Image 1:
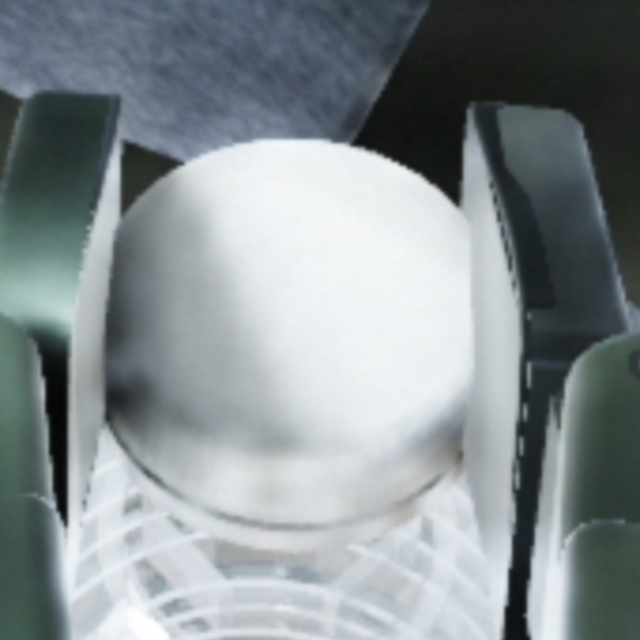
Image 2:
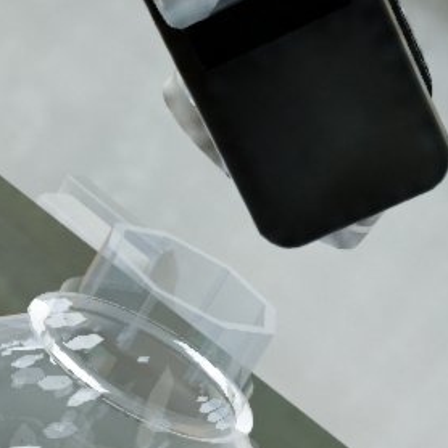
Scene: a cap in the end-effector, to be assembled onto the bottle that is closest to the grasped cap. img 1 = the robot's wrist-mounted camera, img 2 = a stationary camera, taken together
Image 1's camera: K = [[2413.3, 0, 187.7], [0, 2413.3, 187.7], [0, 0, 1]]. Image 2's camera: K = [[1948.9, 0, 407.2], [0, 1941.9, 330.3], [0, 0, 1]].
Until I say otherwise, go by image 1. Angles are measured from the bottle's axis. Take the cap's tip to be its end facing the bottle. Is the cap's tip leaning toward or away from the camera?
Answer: It's leaning toward the camera.
